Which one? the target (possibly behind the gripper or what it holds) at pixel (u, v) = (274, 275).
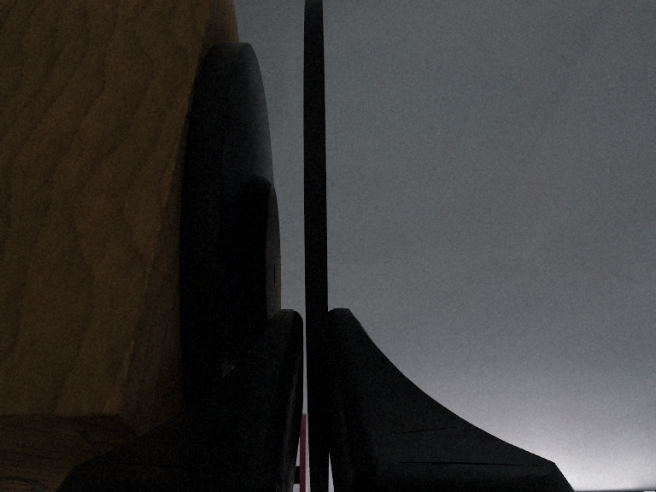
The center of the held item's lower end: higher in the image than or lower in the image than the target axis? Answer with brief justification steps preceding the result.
Leading end at (311, 249), target at (274, 275)
Gap along the axis ≈ 12.9 mm
Pushed straight on, it lands at (270, 249)
Its miss has a component of 25.2 px toward the top of the picture
Scale that way ≈ 3.01 px/mm
Offset = 25.2 / 3.01 = 8.4 mm
So: Higher
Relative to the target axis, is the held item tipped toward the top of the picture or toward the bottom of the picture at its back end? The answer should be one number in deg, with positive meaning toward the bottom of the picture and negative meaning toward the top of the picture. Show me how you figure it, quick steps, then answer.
Leading end at (311, 249)
10 mm back along its center line: (342, 248)
If it were straight, that would be at (342, 248)
The difference has a component of 0.1 px toward the bottom of the picture
At about 3.12 px/mm, that's 0.1 / 3.12 = 0.0 mm
Its back end leans asin(0.0 / 10) = 0° that way
So: 0
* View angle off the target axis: 85°
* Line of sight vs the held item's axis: 89°
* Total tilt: 0°
